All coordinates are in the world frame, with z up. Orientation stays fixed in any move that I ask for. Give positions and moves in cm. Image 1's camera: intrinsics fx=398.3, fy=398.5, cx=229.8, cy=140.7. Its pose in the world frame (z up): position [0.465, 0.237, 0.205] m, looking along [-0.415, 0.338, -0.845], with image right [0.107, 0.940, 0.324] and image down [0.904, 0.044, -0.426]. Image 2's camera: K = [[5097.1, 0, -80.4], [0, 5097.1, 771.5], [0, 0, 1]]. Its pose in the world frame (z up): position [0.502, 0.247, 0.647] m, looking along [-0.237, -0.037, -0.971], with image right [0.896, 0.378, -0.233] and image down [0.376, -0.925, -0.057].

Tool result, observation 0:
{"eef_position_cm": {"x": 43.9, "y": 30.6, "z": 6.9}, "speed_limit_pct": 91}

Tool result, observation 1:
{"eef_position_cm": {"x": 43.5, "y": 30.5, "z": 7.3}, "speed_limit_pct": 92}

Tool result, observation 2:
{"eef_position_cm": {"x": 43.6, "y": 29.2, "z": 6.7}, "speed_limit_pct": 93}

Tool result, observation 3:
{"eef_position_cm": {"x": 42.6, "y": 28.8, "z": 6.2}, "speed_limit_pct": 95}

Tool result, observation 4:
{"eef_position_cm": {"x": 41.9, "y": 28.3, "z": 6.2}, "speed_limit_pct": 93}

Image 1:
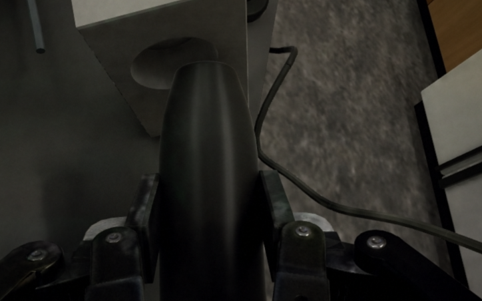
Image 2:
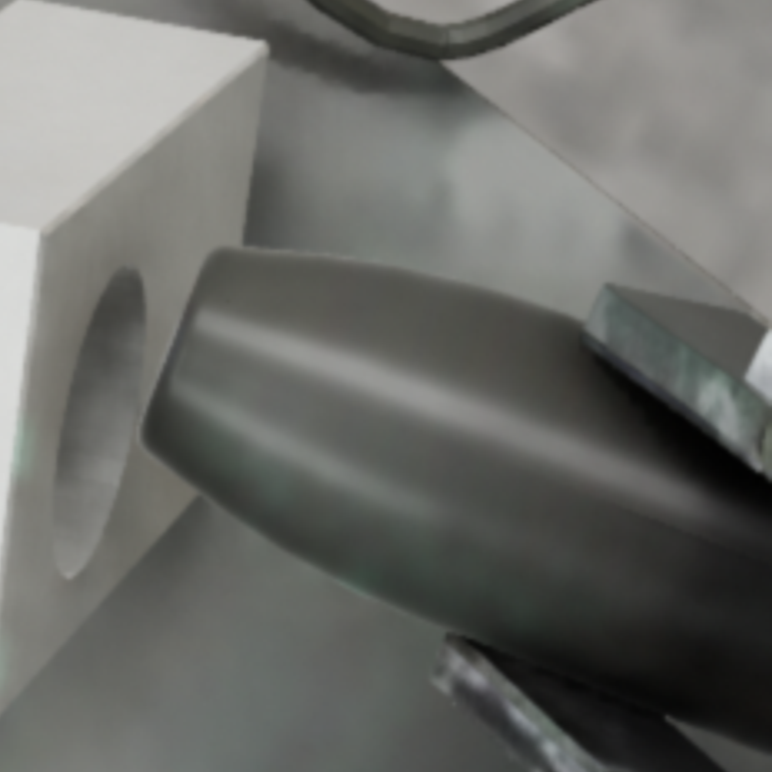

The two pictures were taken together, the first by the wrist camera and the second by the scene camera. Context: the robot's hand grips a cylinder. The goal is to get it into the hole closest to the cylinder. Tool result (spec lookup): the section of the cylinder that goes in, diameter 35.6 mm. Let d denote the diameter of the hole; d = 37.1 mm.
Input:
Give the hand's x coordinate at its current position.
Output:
41.9 cm
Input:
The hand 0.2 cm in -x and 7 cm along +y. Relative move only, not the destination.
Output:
{"x": -0.2, "y": 7.0, "z": 0.0}
